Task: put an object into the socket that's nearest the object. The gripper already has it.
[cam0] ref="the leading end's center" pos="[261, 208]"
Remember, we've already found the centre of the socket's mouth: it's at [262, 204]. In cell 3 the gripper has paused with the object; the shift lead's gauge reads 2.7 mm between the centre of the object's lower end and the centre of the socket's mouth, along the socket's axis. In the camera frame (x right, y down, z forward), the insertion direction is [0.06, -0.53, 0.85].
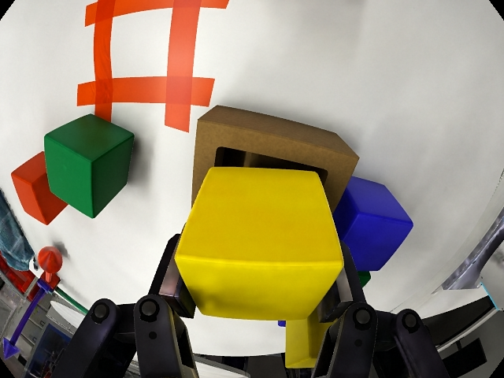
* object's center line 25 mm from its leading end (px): [261, 247]
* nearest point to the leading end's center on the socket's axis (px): [262, 207]
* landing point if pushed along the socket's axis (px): [261, 205]

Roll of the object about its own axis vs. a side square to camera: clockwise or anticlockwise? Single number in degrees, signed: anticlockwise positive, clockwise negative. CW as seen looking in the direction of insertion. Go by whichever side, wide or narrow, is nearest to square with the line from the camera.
-3

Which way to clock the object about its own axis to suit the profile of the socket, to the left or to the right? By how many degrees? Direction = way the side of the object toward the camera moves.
10° right

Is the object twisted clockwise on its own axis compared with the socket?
no

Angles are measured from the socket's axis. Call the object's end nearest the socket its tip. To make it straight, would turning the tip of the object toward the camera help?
No
